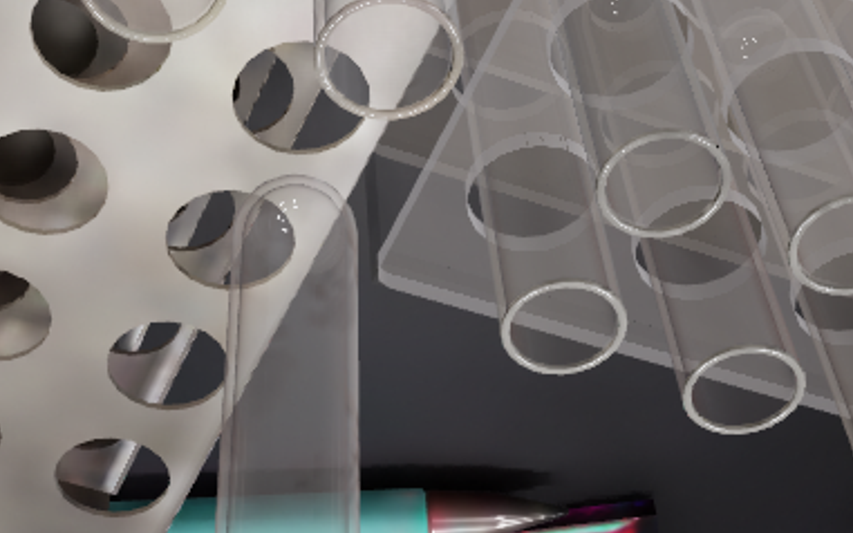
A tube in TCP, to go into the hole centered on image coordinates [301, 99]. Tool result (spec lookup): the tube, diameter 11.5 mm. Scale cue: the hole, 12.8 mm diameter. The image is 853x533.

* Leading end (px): (296, 189)
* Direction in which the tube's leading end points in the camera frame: [0.01, -0.73, 0.68]
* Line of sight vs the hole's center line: 35°
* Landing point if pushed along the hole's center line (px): (296, 176)
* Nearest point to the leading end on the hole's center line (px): (301, 112)
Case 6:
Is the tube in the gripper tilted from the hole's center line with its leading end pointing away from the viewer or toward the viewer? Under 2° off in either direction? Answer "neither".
Toward
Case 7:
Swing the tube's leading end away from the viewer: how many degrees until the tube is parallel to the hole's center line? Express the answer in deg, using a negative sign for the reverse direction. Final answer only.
10
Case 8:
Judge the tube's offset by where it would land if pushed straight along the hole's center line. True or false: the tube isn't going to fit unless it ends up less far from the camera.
True
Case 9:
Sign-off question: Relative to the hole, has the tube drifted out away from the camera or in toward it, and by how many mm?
Out away from the camera, 9.0 mm
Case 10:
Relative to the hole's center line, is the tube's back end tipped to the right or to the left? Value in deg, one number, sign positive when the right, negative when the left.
-1
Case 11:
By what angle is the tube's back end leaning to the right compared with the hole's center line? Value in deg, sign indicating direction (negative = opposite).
-1
